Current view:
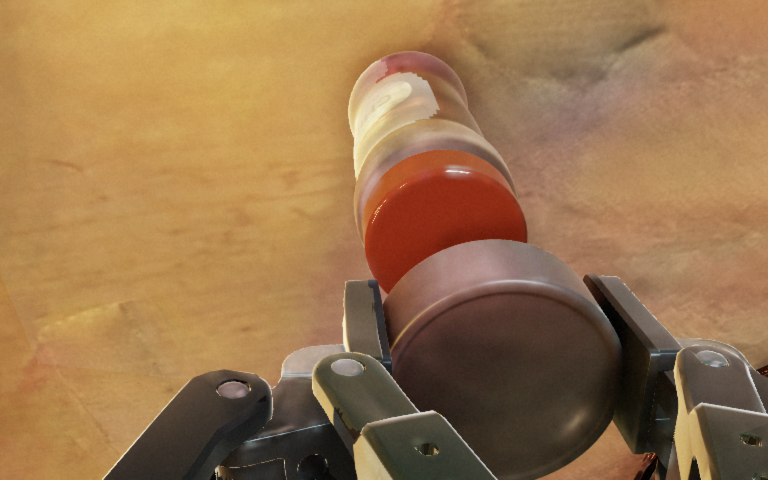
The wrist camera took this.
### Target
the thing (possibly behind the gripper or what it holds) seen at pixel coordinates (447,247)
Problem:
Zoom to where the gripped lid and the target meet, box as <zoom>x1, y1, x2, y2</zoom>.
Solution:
<zoom>270, 60, 690, 480</zoom>
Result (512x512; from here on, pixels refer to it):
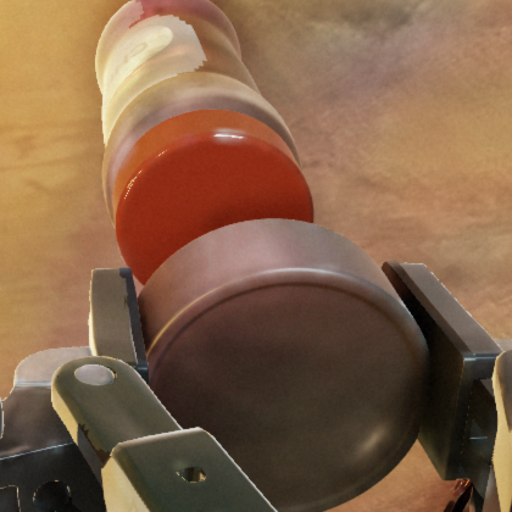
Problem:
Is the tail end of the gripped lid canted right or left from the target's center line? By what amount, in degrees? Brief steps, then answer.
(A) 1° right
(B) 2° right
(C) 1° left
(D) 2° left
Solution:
Leading end at (261, 342)
10 mm back along its center line: (272, 374)
If it were straight, that would be at (272, 377)
The difference has a component of 1.6 px right
At about 5.9 px/mm, that's 1.6 / 5.9 = 0.3 mm
Its tail end leans asin(0.3 / 10) = 2° that way, so its leading end points left
So: B
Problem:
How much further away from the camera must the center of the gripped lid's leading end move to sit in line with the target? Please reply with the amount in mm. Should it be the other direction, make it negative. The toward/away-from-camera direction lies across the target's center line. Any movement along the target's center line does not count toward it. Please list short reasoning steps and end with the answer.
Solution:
Leading end at (261, 342), target at (216, 228)
Gap along the axis ≈ 27.8 mm
Pushed straight on, it lands at (237, 261)
Its miss has a component of 38.1 px farther from the camera
Scale that way ≈ 4.17 px/mm
Offset = 38.1 / 4.17 = 9.1 mm
So: -9.1
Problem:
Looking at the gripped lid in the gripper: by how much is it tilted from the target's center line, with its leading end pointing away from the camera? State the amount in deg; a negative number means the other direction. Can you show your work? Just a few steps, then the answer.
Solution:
If it were straight, the gripped lid would be seen about 38° from end-on
It's seen about 34° from end-on
Its tail end leans 38 - 34 = 4° closer to the camera, so its leading end points farther from the camera
So: +4
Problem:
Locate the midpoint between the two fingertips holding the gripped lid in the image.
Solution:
(250, 307)
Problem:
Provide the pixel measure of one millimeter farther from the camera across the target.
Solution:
4.3
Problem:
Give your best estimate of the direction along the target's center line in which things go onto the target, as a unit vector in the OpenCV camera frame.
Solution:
[-0.06, -0.48, 0.87]
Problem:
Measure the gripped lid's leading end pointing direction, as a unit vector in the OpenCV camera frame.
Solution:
[-0.07, -0.42, 0.91]
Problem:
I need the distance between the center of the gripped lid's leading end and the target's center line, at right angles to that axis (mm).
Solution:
9.4
